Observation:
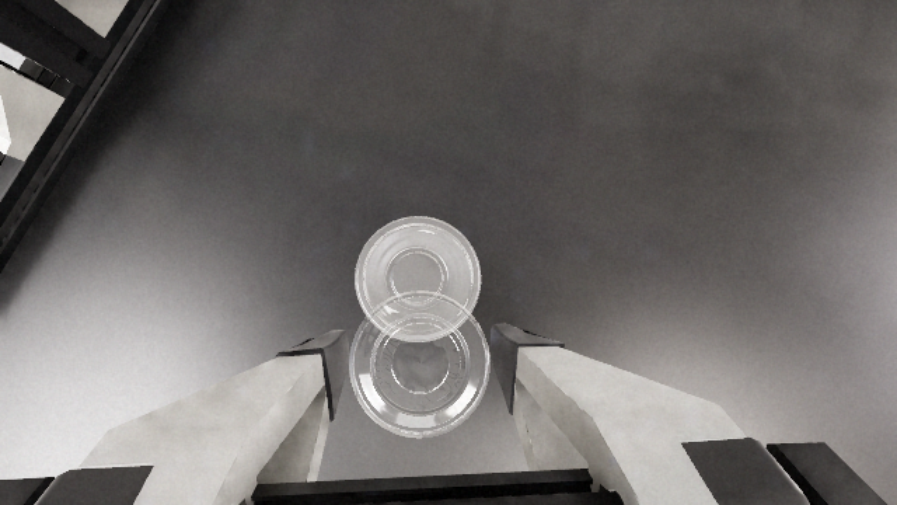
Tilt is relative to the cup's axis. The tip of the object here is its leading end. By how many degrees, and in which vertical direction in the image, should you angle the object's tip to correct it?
8° up
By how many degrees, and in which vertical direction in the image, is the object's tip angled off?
8° down
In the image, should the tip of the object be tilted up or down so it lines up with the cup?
up
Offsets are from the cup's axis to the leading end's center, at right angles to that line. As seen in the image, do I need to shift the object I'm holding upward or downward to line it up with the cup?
upward
